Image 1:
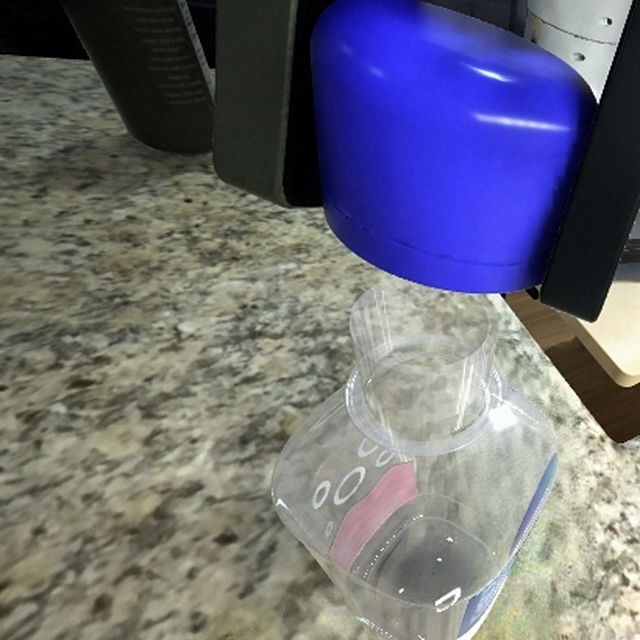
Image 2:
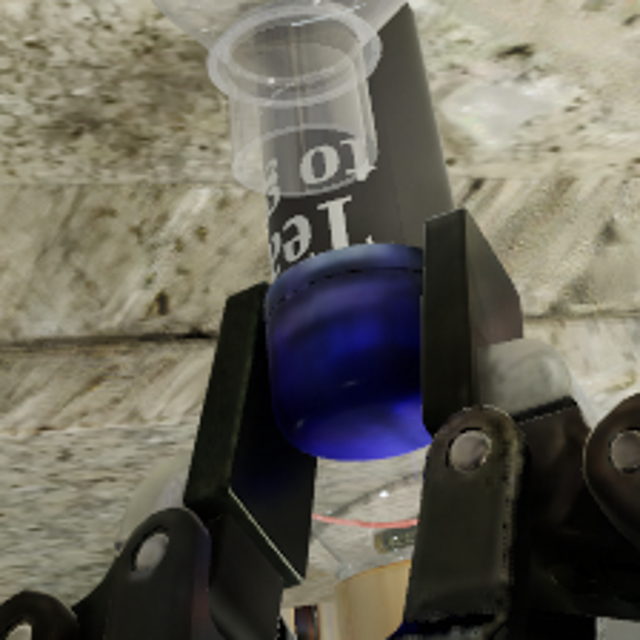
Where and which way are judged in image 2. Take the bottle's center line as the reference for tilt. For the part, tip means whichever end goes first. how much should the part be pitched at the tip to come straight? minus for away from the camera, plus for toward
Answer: +5°

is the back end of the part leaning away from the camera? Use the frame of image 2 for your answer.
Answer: no

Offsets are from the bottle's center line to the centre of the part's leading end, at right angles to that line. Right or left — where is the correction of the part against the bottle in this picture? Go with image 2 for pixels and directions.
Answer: Left
